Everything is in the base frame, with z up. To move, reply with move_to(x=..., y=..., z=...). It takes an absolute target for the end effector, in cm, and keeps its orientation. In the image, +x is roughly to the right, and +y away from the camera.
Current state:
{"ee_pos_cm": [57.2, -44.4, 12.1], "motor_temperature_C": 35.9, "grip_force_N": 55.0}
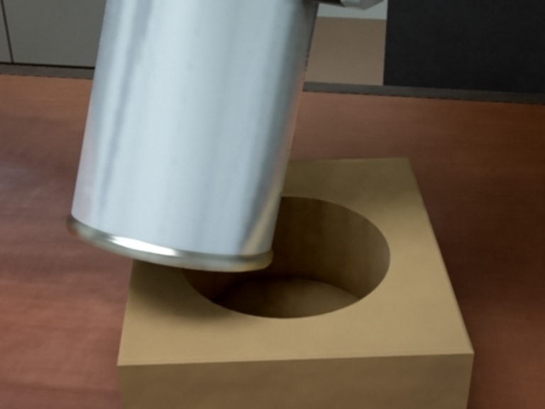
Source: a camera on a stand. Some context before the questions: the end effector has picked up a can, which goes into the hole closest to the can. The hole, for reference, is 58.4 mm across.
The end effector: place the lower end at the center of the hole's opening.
move_to(x=60.2, y=-43.2, z=10.9)
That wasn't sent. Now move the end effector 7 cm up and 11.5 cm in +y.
move_to(x=57.2, y=-32.9, z=19.1)
